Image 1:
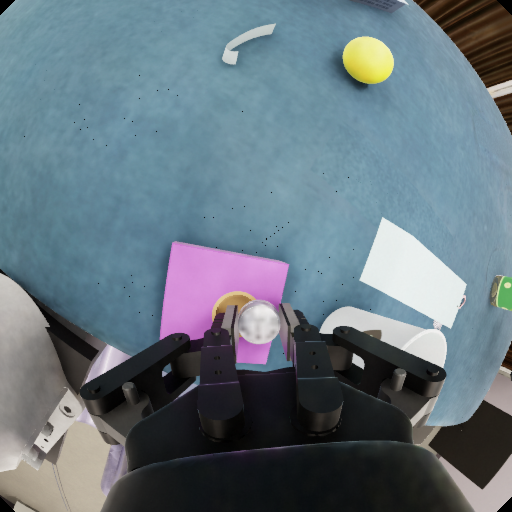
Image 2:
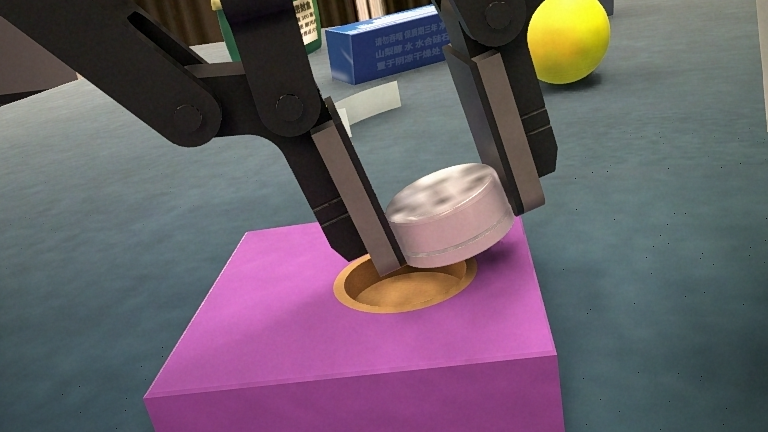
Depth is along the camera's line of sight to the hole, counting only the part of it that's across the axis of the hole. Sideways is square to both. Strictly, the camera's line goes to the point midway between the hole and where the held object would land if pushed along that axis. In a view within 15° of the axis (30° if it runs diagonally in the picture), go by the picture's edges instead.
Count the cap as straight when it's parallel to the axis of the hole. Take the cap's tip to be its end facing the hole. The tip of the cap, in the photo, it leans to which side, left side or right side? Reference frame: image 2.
right

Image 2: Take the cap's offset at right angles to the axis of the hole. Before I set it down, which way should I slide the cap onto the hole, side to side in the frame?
Left

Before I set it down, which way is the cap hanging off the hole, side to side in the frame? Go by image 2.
Right
